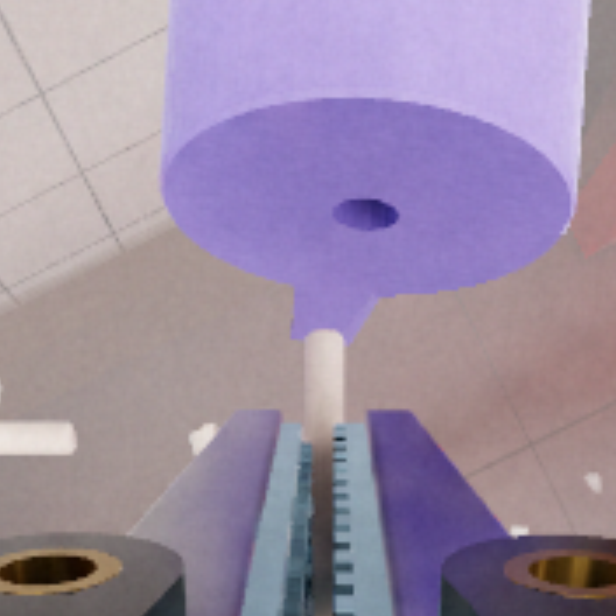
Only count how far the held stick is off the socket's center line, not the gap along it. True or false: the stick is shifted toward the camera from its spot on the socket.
False

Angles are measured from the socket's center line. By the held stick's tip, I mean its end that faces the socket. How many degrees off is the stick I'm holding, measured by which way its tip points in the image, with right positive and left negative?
-3°

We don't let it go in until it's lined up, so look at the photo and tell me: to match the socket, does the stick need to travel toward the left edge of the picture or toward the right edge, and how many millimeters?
Toward the right edge, 3.6 mm

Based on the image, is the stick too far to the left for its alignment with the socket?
Yes
